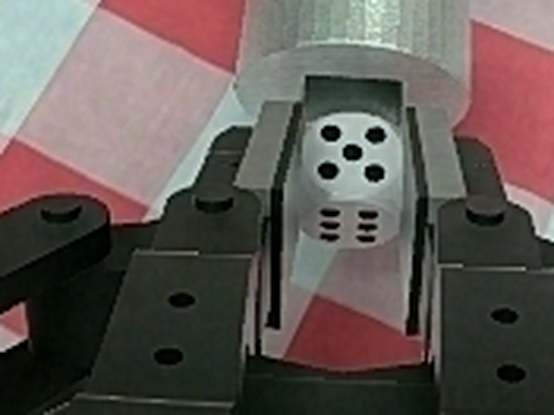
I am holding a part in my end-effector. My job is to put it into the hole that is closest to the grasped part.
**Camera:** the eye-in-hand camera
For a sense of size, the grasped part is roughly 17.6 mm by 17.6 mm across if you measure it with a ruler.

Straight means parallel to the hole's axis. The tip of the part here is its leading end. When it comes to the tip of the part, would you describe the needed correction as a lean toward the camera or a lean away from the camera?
Toward
